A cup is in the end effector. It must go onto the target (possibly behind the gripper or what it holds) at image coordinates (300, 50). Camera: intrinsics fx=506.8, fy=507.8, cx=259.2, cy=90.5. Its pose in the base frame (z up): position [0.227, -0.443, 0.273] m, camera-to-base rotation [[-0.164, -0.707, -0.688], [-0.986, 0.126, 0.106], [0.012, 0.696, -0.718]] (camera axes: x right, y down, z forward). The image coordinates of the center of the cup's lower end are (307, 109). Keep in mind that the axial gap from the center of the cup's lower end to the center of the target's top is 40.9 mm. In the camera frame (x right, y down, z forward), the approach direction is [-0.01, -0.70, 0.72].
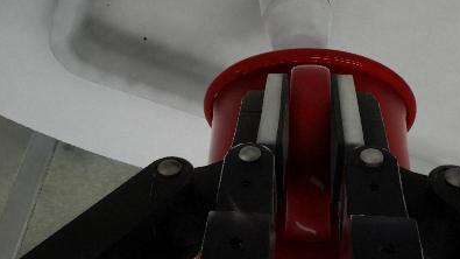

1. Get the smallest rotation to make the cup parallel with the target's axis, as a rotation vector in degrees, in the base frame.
[6, 11, 0]

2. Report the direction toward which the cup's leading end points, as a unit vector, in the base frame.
[0.19, -0.11, -0.98]

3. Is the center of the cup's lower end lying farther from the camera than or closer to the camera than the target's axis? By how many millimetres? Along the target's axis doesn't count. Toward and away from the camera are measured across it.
0 mm

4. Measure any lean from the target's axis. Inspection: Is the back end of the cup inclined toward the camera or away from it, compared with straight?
The back end is inclined 11° away from the camera.

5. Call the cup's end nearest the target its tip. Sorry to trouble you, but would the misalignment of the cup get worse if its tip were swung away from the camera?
No

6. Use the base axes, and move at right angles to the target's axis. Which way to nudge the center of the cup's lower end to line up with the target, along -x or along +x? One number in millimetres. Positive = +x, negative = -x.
0
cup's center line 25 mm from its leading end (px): (306, 160)
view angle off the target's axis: 40°
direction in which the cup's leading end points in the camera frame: [0.06, -0.83, 0.56]
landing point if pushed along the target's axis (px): (301, 50)
